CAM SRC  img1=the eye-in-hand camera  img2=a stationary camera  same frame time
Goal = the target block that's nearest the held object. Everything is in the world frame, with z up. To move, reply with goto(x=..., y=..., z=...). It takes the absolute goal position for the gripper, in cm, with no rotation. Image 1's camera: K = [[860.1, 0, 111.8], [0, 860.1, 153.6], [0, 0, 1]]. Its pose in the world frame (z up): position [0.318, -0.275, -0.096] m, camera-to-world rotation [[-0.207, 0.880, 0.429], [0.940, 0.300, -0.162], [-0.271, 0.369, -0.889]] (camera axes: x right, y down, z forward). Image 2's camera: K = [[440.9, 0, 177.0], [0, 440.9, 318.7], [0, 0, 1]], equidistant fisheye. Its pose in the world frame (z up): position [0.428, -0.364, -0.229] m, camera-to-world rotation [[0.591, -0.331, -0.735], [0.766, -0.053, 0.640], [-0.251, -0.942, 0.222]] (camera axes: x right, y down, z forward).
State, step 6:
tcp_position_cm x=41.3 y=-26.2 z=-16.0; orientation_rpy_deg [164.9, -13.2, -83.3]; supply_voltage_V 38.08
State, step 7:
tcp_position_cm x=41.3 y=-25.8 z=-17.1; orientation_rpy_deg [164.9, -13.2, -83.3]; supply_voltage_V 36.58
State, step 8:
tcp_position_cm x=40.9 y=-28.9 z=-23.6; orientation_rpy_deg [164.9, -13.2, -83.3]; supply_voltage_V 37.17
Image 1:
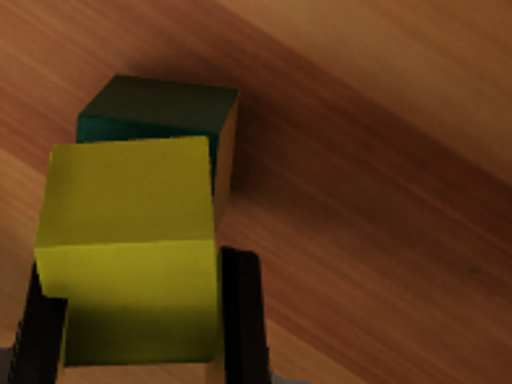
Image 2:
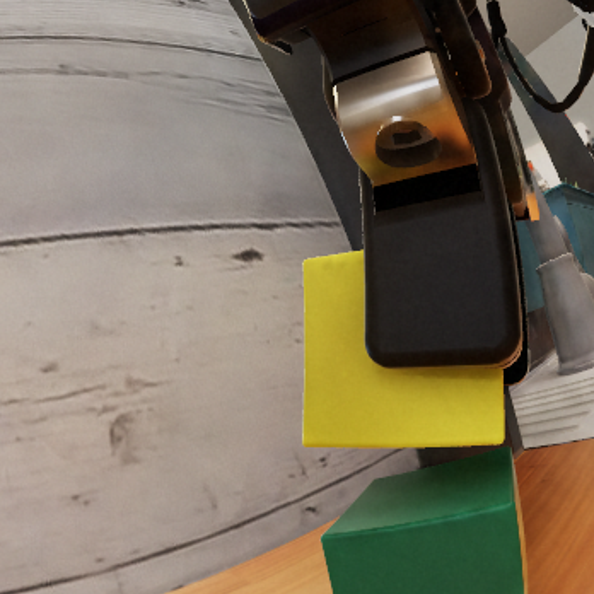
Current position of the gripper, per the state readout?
x=40.9 y=-28.9 z=-23.6
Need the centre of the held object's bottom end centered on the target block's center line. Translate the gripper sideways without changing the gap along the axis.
goto(x=41.1, y=-28.9, z=-23.6)
